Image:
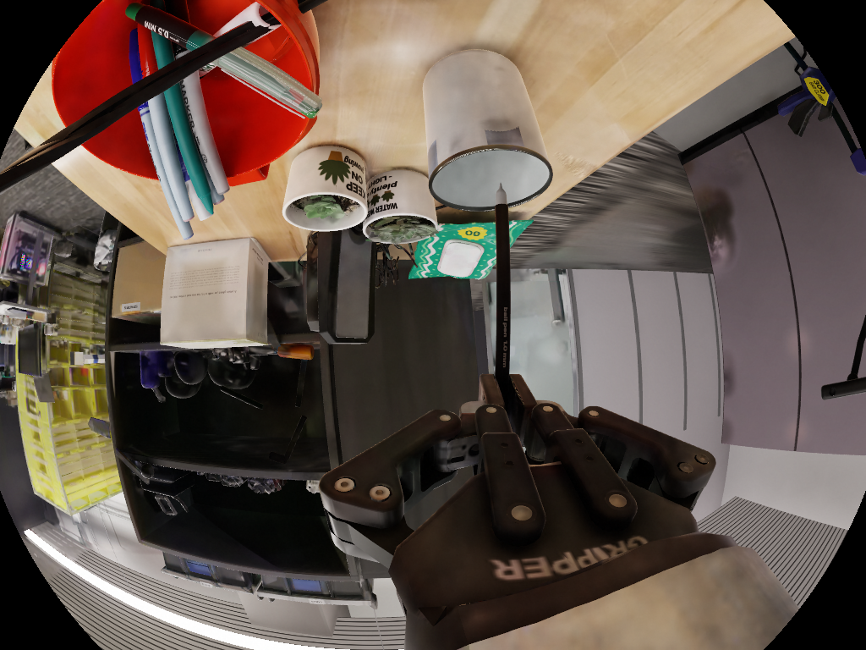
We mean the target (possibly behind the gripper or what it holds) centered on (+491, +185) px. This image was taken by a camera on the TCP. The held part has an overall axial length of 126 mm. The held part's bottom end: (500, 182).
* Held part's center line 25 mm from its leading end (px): (502, 223)
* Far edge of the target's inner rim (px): (496, 209)
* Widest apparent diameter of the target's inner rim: 118 px
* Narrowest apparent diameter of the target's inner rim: 59 px
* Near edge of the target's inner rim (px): (484, 151)
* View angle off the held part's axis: 61.4°
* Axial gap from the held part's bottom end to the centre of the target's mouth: 4 mm
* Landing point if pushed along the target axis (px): (499, 177)
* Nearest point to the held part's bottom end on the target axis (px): (492, 190)

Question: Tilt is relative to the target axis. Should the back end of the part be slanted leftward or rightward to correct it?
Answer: It should be slanted rightward.

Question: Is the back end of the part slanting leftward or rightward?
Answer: It slants leftward.

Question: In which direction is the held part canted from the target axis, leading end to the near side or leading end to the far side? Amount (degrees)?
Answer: 1.4° to the near side

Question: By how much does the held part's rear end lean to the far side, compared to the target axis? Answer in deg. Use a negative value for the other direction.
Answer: +1.4

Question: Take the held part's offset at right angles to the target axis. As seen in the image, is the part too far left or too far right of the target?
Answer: Too far right

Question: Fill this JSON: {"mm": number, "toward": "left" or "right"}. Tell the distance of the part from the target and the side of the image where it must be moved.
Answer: {"mm": 5, "toward": "left"}

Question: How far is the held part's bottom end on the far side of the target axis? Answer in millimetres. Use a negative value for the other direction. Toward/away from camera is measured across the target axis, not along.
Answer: -7
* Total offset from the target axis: 9 mm
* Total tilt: 6.4°
